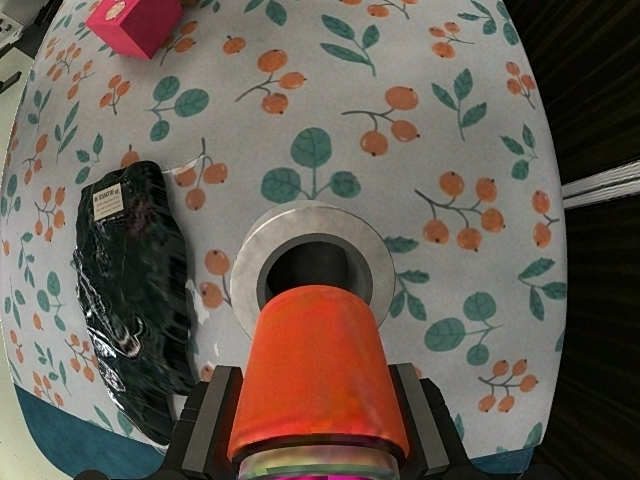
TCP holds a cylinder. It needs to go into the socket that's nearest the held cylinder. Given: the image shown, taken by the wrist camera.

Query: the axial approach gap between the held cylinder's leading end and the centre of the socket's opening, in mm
32.0 mm
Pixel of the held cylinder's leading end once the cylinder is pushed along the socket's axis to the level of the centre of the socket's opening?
(305, 299)
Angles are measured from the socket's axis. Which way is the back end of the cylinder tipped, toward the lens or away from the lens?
Away from the lens
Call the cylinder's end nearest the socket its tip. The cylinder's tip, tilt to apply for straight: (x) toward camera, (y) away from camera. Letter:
y
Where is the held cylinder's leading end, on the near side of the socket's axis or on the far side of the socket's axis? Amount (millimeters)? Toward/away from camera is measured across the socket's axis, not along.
far side, 1.6 mm
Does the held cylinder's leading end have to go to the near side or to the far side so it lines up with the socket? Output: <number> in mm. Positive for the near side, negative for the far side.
+1.6
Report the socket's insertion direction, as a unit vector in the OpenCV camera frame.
[-0.16, -0.20, 0.97]
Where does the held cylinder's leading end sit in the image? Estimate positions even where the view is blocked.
(316, 333)
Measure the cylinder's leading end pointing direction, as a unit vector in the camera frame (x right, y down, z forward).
[-0.03, -0.43, 0.90]
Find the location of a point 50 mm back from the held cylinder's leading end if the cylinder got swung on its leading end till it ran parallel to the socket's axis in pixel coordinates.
(351, 438)
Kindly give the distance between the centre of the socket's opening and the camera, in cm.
13.6 cm
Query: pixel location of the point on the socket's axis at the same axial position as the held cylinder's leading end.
(329, 324)
